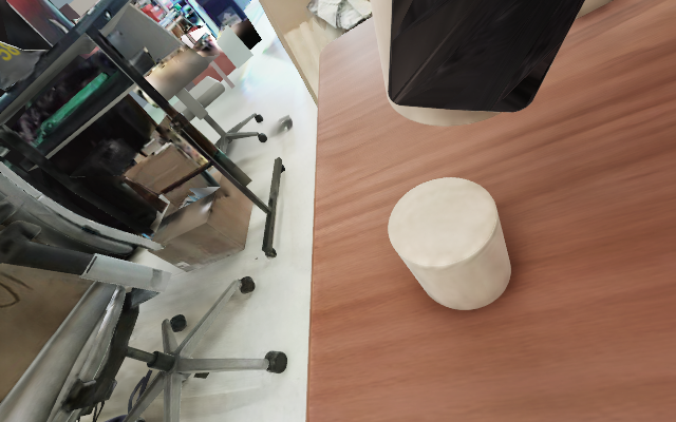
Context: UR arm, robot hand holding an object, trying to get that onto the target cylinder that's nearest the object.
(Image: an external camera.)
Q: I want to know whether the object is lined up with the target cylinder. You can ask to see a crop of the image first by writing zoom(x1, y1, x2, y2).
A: zoom(296, 0, 676, 380)
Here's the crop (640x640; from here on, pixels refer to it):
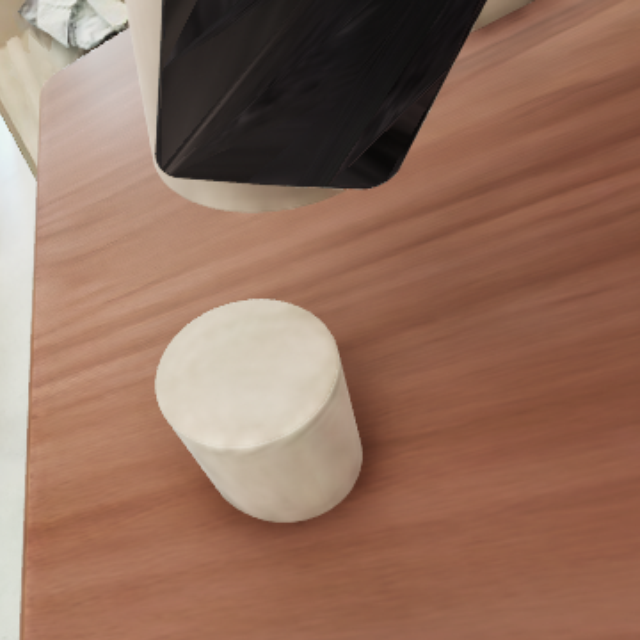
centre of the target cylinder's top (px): (238, 365)
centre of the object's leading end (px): (267, 134)
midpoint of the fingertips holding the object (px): (270, 70)
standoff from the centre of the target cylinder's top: 29.3 mm
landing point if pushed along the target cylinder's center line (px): (307, 289)
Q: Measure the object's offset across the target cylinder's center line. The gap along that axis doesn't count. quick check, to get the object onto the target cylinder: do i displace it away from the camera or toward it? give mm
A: toward the camera, 11.1 mm
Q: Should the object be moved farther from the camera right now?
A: No
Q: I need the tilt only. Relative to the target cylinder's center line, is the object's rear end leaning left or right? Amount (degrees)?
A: right, 12.3 deg
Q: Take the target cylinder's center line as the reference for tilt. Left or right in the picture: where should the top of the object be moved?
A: Left
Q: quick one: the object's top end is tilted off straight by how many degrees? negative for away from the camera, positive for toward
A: +6.9°
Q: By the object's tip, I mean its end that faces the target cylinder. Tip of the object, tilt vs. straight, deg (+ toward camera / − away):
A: -6.9°
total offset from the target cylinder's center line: 17.6 mm
